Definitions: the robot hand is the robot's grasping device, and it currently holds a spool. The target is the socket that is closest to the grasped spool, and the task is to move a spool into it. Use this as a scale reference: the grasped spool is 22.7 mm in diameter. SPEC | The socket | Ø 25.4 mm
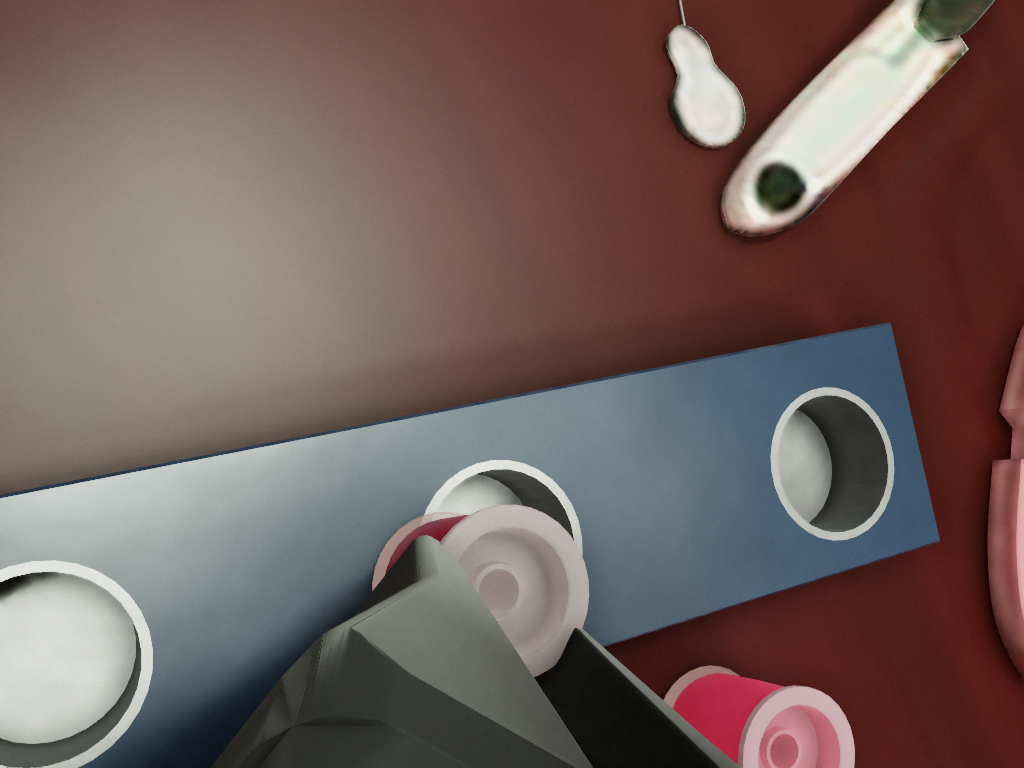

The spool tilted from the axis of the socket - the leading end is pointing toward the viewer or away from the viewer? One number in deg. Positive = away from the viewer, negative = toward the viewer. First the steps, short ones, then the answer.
If it were straight, the spool would be seen about 19° from end-on
It's seen about 19° from end-on
Its tail end leans 19 - 19 = 0°
Answer: 0
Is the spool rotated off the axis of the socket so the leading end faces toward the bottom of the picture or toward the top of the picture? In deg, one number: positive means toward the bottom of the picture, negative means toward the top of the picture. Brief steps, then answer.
Leading end at (442, 586)
20 mm back along its center line: (490, 590)
If it were straight, that would be at (489, 595)
The difference has a component of 4.8 px toward the top of the picture
At about 7.5 px/mm, that's 4.8 / 7.5 = 0.6 mm
Its tail end leans asin(0.6 / 20) = 2° that way, so its leading end points toward the bottom of the picture
Answer: 2
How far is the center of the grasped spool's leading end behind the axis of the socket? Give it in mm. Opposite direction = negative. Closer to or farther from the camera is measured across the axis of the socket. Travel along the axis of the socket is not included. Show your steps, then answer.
Leading end at (442, 586), socket at (502, 548)
Gap along the axis ≈ 1.4 mm
Pushed straight in, it lands at (439, 586)
Its miss has a component of 57.7 px toward the viewer
Scale that way ≈ 5.96 px/mm
Offset = 57.7 / 5.96 = 9.7 mm
Answer: -9.7
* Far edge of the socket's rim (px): (574, 558)
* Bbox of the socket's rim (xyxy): [426, 469, 574, 629]
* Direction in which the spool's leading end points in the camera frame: [-0.38, 0.15, 0.91]
